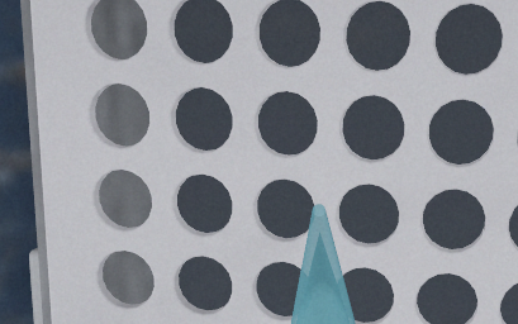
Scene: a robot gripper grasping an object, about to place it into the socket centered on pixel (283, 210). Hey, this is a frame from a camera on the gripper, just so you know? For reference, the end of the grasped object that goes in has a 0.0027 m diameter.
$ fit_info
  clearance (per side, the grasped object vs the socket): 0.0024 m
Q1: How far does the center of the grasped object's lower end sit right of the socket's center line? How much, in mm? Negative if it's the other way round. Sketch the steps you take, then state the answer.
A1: Leading end at (318, 210), socket at (283, 210)
Gap along the axis ≈ 2.8 mm
Pushed straight in, it lands at (322, 206)
Its miss has a component of 38.6 px right
Scale that way ≈ 7.87 px/mm
Offset = 38.6 / 7.87 = 4.9 mm
So: 4.9

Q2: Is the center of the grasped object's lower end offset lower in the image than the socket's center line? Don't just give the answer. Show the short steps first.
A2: Leading end at (318, 210), socket at (283, 210)
Gap along the axis ≈ 2.8 mm
Pushed straight in, it lands at (322, 206)
Its miss has a component of 5.8 px up in the image
Scale that way ≈ 7.99 px/mm
Offset = 5.8 / 7.99 = 0.7 mm
So: No

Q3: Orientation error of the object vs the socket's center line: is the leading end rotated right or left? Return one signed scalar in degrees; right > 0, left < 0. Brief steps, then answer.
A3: Leading end at (318, 210)
20 mm back along its center line: (321, 278)
If it were straight, that would be at (288, 245)
The difference has a component of 31.6 px right
At about 9.46 px/mm, that's 31.6 / 9.46 = 3.3 mm
Its back end leans asin(3.3 / 20) = 9° that way, so its leading end points left
So: -9

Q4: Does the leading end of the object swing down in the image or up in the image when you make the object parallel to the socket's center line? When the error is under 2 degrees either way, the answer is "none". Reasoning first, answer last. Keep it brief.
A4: Leading end at (318, 210)
20 mm back along its center line: (321, 278)
If it were straight, that would be at (288, 245)
The difference has a component of 32.7 px down in the image
At about 9.41 px/mm, that's 32.7 / 9.41 = 3.5 mm
Its back end leans asin(3.5 / 20) = 10° that way, so its leading end points up in the image
So: Down

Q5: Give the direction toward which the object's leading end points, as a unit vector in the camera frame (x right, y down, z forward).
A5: [-0.01, -0.51, 0.86]

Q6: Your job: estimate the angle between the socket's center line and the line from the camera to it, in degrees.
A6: 15

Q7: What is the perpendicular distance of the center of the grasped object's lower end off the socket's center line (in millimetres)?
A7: 5.0
